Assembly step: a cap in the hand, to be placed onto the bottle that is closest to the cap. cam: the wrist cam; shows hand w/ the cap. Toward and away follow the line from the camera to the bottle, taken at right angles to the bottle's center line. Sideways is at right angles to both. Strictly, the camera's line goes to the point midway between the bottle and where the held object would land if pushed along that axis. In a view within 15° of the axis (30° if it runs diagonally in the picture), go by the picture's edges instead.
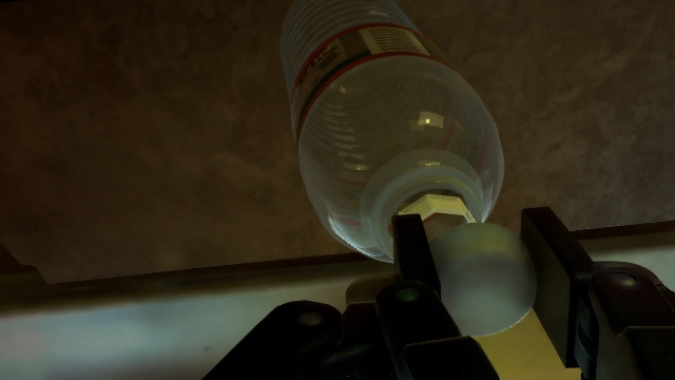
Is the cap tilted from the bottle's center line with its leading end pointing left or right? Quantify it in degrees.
right, 7°
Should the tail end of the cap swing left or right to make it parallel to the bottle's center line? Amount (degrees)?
right, 7°
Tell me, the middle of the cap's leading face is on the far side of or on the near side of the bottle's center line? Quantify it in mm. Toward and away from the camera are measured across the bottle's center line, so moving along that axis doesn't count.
far side, 3.1 mm
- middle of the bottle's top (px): (440, 244)
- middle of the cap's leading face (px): (472, 268)
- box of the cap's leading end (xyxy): [415, 221, 529, 311]
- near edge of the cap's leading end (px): (451, 226)
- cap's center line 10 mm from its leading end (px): (479, 294)
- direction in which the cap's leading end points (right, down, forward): [-0.01, -0.52, 0.85]
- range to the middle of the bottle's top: 18.2 cm
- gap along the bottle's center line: 10.5 mm
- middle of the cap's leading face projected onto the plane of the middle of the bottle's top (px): (460, 245)
